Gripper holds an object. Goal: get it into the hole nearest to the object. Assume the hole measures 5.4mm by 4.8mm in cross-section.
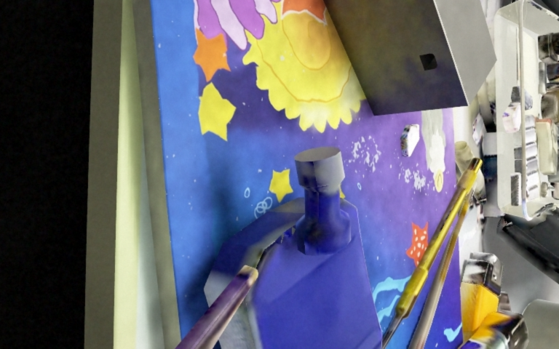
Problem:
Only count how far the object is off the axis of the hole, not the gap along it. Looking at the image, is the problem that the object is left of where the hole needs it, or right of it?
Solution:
It's left of it.
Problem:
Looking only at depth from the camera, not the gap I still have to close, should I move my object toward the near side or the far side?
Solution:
Toward the near side.
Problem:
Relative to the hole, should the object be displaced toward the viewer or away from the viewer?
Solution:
Toward the viewer
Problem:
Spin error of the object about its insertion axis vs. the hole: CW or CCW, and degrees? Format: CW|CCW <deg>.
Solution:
CW 16
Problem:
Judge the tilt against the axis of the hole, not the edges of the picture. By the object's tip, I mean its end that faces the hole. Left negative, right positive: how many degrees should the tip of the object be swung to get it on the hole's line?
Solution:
2°
